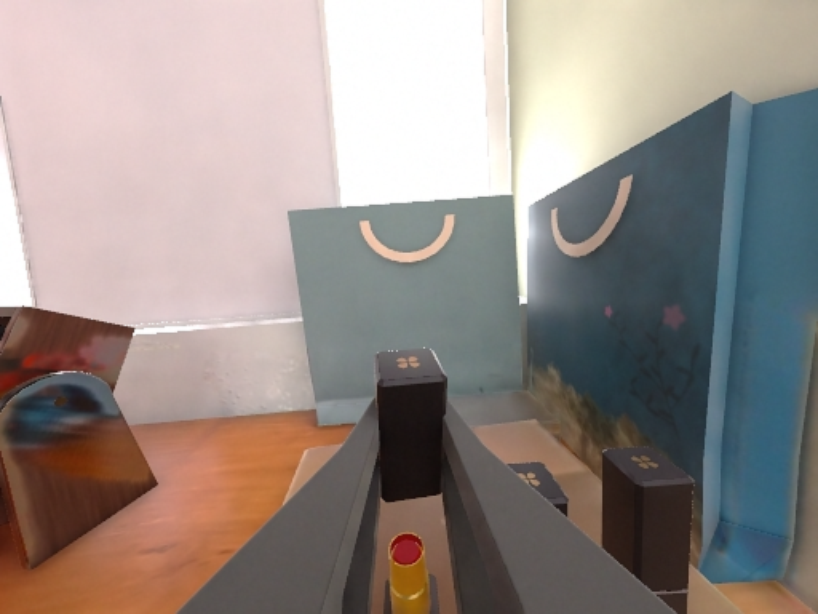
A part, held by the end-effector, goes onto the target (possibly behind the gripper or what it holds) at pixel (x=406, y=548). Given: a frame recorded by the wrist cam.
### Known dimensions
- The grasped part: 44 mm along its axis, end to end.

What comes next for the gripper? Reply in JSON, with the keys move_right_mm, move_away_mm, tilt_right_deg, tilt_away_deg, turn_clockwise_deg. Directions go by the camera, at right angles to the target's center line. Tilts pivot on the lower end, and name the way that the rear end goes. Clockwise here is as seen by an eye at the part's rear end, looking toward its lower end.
{"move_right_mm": -3.2, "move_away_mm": -1.6, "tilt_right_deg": -3, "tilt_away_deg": 11, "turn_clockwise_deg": 0}

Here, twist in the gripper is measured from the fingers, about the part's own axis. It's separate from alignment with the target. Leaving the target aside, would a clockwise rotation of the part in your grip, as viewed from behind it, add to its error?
No
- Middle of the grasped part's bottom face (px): (408, 472)
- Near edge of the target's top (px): (407, 566)
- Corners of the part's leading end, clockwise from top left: (378, 453), (430, 446), (444, 494), (381, 503)
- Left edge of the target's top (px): (388, 550)
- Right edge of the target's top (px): (424, 545)
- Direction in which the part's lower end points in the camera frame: [0.01, 0.95, 0.30]
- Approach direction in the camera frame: [0.07, 0.99, 0.12]
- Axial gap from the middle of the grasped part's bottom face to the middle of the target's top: 28.6 mm
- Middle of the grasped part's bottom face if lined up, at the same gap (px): (400, 476)
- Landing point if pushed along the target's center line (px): (414, 543)
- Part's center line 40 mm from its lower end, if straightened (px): (400, 364)
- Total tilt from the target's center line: 11°
